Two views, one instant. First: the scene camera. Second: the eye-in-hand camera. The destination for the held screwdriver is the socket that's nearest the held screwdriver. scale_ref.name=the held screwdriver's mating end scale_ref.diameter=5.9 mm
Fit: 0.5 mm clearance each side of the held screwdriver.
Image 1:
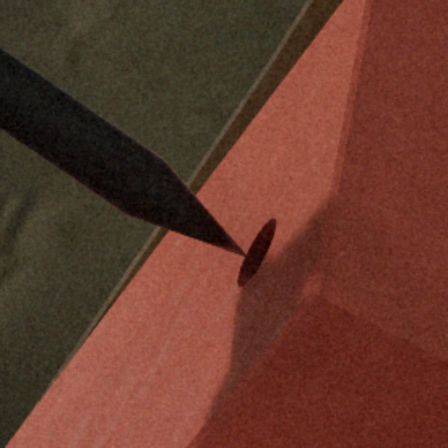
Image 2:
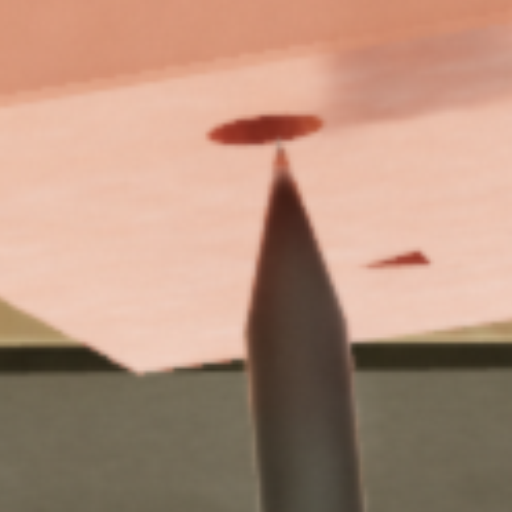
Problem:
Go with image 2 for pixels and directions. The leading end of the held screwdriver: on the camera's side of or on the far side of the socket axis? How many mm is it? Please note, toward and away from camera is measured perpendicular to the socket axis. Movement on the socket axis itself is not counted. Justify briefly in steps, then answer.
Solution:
Image 2: leading end at (278, 136), socket at (265, 129)
Image 1: leading end at (249, 258), socket at (256, 252)
Let g be the gap along the axis, d the offset away from image 2's camera, and s the offset to the right in image 2
s ≈ 0.7 mm
In image 2 it looks 0.4 mm out along the axis: 0.97 g + 0.24 d = 0.4
In image 1 it looks 0.8 mm across the axis (down is positive): 0.64 d + 0.77 s = 0.8
Solving: g = 0.3 mm, d = 0.4 mm
Answer: 0.4 mm to the far side
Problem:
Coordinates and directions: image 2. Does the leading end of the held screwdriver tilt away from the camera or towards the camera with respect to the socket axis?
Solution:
Away
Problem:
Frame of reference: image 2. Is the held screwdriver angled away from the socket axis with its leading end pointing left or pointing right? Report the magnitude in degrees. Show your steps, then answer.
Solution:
Leading end at (278, 136)
20 mm back along its center line: (309, 461)
If it were straight, that would be at (315, 473)
The difference has a component of 5.4 px left
At about 17.63 px/mm, that's 5.4 / 17.63 = 0.3 mm
Its back end leans asin(0.3 / 20) = 1° that way, so its leading end points right
Answer: 1° right
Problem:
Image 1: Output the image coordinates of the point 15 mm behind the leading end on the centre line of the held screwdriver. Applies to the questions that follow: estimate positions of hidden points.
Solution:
(116, 168)
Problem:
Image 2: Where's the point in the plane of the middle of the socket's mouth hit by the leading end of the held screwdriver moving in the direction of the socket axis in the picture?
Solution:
(278, 129)
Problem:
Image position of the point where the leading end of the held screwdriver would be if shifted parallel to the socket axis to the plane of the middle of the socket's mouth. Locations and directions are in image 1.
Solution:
(253, 260)
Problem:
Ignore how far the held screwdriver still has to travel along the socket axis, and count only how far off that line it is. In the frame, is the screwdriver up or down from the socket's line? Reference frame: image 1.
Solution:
It's down from the line in the frame.
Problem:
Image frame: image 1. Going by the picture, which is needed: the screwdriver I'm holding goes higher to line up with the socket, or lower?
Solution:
higher
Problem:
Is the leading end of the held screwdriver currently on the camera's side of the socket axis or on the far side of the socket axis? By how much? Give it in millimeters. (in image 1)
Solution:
0.2 mm to the camera's side
